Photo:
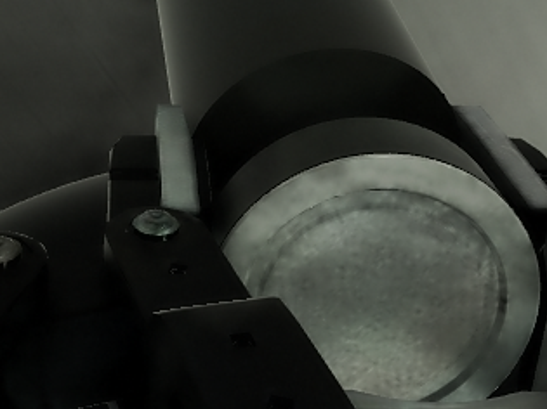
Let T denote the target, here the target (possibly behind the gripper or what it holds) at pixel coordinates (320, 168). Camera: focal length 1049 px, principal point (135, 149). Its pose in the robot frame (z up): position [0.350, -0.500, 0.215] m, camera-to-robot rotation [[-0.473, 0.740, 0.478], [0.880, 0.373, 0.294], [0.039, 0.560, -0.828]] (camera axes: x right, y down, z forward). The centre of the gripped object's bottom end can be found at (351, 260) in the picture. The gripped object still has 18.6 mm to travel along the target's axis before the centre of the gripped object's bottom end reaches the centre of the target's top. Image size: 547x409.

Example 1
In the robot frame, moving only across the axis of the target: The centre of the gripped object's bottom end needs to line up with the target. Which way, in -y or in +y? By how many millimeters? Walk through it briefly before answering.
Move right ≈ -0.2 mm, along [-0.75, 0.67, 0.00]
Move away from the camera ≈ -2.1 mm, along [0.67, 0.75, 0.00]
y: -0.2 × 0.67 + -2.1 × 0.75 = -1.7 mm
Answer: -y, 1.7 mm
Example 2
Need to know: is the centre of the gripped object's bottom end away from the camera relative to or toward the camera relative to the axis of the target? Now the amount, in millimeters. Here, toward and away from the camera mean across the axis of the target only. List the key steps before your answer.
Leading end at (351, 260), target at (320, 168)
Gap along the axis ≈ 18.6 mm
Pushed straight on, it lands at (325, 178)
Its miss has a component of 11.5 px away from the camera
Scale that way ≈ 5.4 px/mm
Offset = 11.5 / 5.4 = 2.1 mm
Answer: Away, 2.1 mm
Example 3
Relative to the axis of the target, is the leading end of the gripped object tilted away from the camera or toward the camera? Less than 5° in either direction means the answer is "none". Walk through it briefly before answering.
If it were straight, the gripped object would be seen about 42° from end-on
It's seen about 30° from end-on
Its back end leans 42 - 30 = 12° toward the camera, so its leading end points away from the camera
Answer: Away
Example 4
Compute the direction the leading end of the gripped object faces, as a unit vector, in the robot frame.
[0.17, 0.14, -0.98]
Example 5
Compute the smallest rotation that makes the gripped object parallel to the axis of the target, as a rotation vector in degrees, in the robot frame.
[-8, 10, 0]
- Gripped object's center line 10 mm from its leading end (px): (366, 297)
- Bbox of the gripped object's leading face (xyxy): [198, 117, 506, 388]
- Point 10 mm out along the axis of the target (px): (333, 209)
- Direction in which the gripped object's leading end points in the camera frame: [0.01, -0.37, 0.93]
